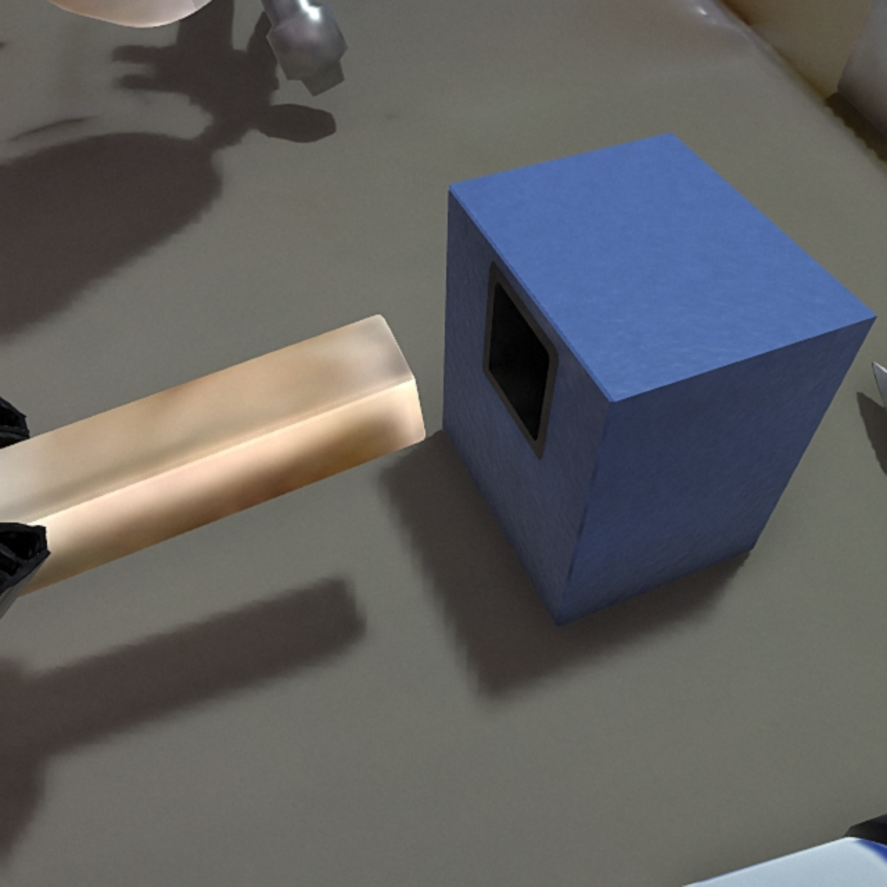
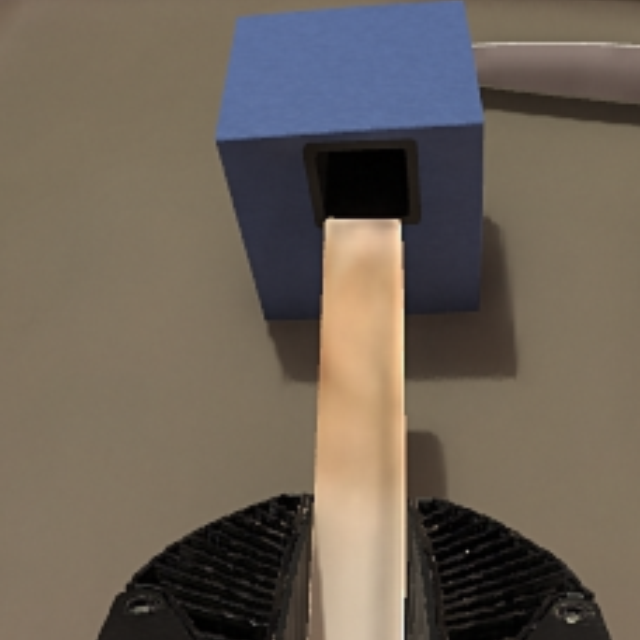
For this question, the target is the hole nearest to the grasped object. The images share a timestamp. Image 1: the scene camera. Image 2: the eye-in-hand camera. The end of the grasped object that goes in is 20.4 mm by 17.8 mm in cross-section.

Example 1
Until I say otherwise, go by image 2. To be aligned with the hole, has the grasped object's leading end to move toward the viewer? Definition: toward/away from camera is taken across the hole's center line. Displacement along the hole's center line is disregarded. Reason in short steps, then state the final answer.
Image 2: leading end at (364, 239), hole at (364, 185)
Image 1: leading end at (405, 376), hole at (516, 362)
Let g be the gap along the axis, d the offset away from image 2's camera, and s the offset to the right in image 2
s ≈ 0.1 mm
In image 2 it looks 13.0 mm out along the axis: 0.7 g + 0.71 d = 13.0
In image 1 it looks 20.9 mm out along the axis: 0.93 g + 0.3 d - 0.22 s = 20.9
Solving: g = 24.3 mm, d = -5.7 mm
Answer: No
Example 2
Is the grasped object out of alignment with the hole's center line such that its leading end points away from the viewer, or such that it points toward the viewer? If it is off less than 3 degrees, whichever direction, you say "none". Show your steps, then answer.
If it were straight, the grasped object would be seen about 48° from end-on
It's seen about 56° from end-on
Its tail end leans 56 - 48 = 8° away from the viewer, so its leading end points toward the viewer
Answer: Toward
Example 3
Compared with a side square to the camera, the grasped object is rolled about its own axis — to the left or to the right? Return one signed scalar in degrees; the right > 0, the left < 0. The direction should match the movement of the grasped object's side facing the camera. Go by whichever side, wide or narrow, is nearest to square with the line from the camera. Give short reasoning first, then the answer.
Across its leading end, its midline runs from (327, 240) to (401, 239)
Square to the camera, that would run from (327, 239) to (401, 240)
So it's rolled about 2° to the left
Answer: -2
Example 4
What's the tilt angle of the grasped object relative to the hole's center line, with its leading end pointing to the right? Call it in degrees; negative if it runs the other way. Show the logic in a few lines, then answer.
Leading end at (364, 239)
50 mm back along its center line: (360, 437)
If it were straight, that would be at (363, 423)
The difference has a component of 3.0 px to the left
At about 4.83 px/mm, that's 3.0 / 4.83 = 0.6 mm
Its tail end leans asin(0.6 / 50) = 1° that way, so its leading end points to the right
Answer: 1
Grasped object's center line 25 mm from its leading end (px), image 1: (280, 424)
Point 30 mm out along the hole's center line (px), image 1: (378, 404)
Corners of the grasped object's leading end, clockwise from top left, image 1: (381, 310), (415, 376), (427, 439), (395, 376)
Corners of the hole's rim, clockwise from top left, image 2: (313, 152), (405, 146), (410, 216), (325, 221)
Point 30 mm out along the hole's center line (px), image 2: (364, 273)
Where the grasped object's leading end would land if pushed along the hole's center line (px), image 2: (364, 168)
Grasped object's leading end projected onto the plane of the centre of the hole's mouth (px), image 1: (520, 342)
